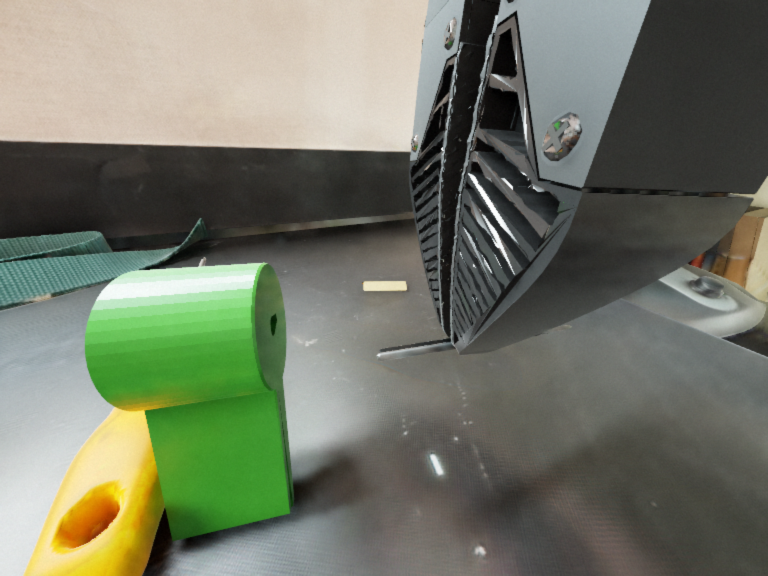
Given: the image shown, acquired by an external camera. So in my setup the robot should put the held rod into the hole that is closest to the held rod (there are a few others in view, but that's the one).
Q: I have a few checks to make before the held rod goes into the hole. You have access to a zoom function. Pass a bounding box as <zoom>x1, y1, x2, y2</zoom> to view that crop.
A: <zoom>190, 276, 490, 576</zoom>
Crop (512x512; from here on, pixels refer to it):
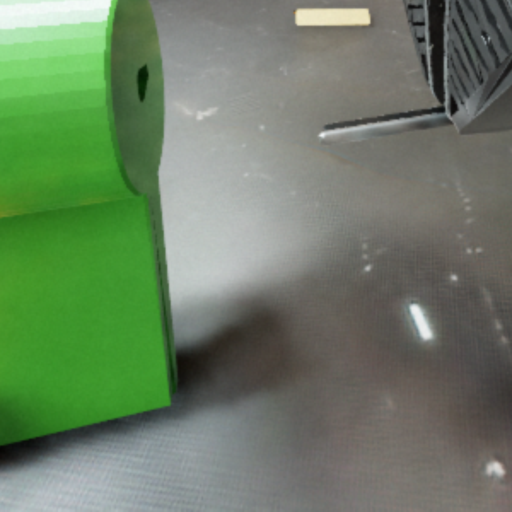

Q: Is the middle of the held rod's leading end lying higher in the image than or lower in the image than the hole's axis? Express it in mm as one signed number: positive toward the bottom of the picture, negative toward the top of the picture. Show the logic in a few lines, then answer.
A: Leading end at [318, 135], hole at [143, 83]
Gap along the axis ≈ 28.1 mm
Pushed straight in, it lands at [142, 159]
Its miss has a component of 75.8 px toward the bottom of the picture
Scale that way ≈ 6.26 px/mm
Offset = 75.8 / 6.26 = 12.1 mm
So: 12.1

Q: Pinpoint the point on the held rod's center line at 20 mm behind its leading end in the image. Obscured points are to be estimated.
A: [429, 118]

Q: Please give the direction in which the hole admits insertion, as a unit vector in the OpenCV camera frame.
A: [-0.98, 0.08, -0.19]

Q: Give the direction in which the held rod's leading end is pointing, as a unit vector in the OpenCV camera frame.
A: [-0.98, 0.11, -0.17]

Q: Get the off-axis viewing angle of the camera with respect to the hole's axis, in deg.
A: 77 degrees

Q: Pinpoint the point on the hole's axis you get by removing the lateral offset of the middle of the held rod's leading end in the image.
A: [308, 65]

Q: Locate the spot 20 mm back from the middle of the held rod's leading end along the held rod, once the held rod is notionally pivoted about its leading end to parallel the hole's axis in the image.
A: [429, 120]
